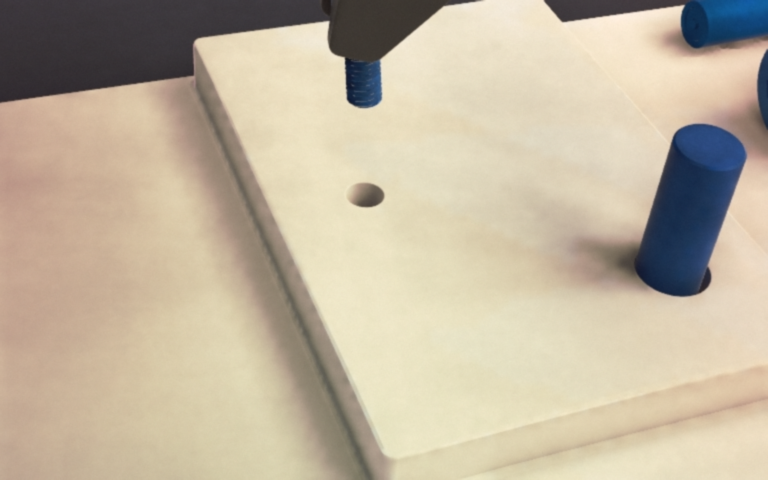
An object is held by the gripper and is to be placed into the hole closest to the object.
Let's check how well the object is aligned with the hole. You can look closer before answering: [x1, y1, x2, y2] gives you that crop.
[240, 10, 440, 210]
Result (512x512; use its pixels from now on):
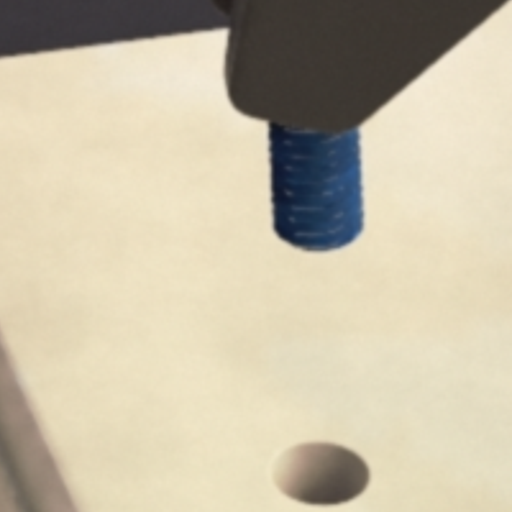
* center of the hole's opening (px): (319, 472)
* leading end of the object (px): (318, 227)
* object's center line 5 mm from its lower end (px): (316, 180)
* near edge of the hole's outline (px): (317, 503)
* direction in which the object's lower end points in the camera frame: [0.02, 0.72, 0.69]
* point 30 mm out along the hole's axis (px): (340, 203)
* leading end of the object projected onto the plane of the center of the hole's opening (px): (300, 472)
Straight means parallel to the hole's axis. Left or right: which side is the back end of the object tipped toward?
Left
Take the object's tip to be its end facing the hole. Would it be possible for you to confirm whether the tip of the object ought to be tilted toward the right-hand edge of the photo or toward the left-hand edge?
It ought to be tilted toward the left-hand edge.
